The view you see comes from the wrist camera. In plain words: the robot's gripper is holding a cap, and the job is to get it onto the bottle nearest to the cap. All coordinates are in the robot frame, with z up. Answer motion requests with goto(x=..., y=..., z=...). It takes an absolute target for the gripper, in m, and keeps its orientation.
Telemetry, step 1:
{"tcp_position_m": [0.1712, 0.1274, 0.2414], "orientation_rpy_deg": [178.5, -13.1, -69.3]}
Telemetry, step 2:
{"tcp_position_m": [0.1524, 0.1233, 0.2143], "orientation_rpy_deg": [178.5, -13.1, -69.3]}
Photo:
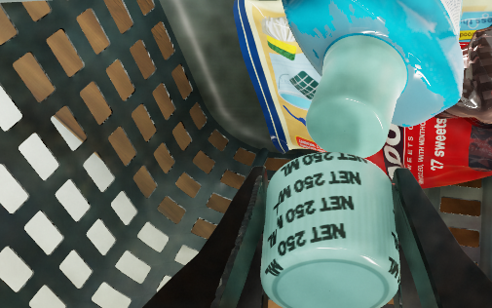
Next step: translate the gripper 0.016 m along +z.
goto(x=0.1524, y=0.1233, z=0.2303)
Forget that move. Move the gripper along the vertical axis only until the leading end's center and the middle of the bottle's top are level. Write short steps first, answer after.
Now at [0.1524, 0.1233, 0.2143]
Move by [0.0000, 0.0000, -0.0189]
x: 0.1524 + 0.0000 = 0.1524
y: 0.1233 + 0.0000 = 0.1233
z: 0.2143 - 0.0189 = 0.1954
Final answer: goto(x=0.1524, y=0.1233, z=0.1954)
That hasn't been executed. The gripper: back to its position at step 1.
goto(x=0.1712, y=0.1274, z=0.2414)
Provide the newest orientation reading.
[178.5, -13.1, -69.3]
